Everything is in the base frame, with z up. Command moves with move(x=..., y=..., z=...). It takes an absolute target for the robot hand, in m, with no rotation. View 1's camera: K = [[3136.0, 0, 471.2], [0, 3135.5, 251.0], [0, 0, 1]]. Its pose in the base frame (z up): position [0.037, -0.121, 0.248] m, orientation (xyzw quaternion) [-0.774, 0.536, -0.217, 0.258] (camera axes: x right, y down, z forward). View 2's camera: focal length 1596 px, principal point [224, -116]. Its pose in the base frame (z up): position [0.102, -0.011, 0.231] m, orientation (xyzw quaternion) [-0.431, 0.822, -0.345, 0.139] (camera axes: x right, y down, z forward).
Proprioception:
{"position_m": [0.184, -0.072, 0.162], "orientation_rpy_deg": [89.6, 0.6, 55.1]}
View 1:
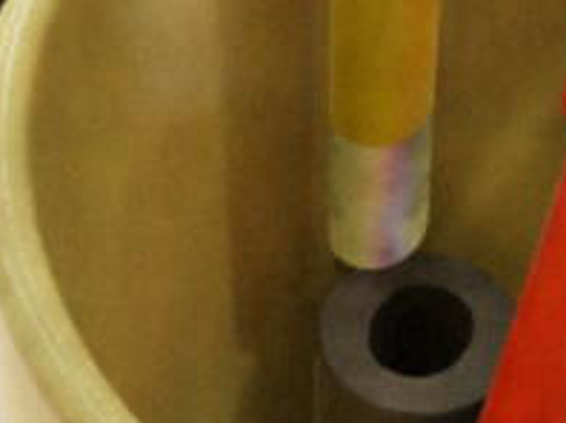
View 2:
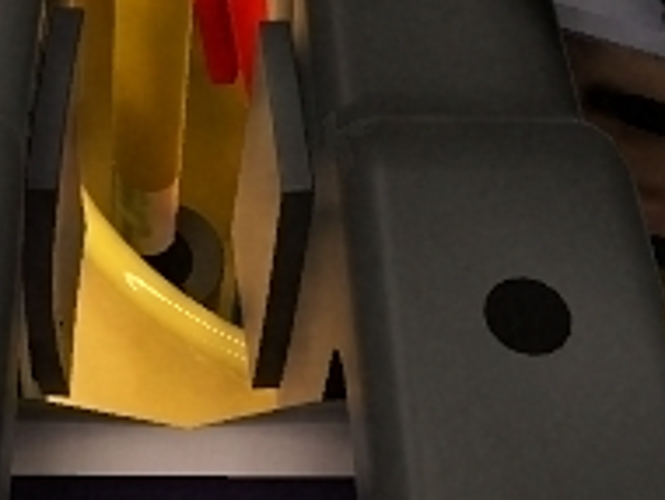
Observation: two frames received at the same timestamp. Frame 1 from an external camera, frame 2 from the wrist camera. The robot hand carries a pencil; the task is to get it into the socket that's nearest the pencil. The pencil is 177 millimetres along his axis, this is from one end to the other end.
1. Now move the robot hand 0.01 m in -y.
move(x=0.184, y=-0.082, z=0.162)
